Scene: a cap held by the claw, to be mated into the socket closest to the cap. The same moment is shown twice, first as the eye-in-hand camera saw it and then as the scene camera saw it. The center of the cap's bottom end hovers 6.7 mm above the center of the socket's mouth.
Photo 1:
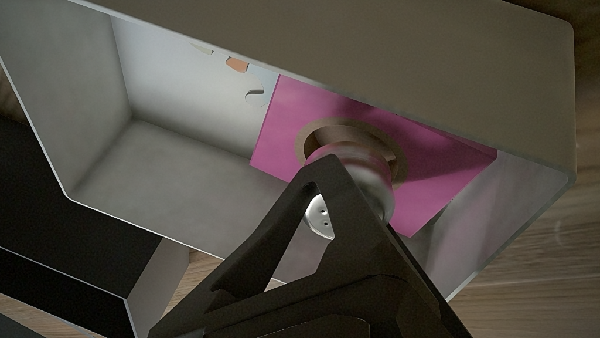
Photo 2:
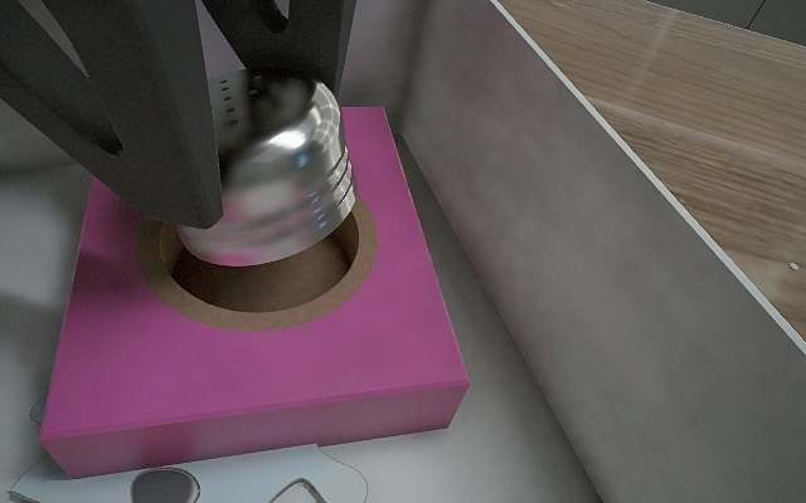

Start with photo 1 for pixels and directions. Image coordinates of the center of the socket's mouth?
(349, 160)
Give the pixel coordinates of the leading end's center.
(346, 176)
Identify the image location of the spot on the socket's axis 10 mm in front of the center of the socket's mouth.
(342, 180)
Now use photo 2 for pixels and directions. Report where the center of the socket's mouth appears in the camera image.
(262, 232)
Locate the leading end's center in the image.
(269, 203)
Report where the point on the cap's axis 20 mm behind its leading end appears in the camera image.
(231, 106)
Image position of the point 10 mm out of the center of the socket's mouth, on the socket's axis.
(260, 195)
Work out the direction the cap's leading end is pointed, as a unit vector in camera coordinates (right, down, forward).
[0.15, 0.73, 0.67]
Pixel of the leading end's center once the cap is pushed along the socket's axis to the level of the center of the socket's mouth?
(270, 228)
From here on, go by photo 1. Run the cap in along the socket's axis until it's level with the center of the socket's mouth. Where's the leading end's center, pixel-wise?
(350, 163)
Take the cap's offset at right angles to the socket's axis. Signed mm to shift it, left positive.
1 mm
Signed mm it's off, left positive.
-1 mm
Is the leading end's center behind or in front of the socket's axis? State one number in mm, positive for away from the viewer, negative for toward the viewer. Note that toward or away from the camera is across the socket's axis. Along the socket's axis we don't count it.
2
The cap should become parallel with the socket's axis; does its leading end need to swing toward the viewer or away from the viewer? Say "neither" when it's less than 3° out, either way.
Toward
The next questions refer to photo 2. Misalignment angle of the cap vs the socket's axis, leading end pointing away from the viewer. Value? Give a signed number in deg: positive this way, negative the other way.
-10
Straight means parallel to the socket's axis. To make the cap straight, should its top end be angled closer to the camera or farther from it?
It should be angled closer to the camera.
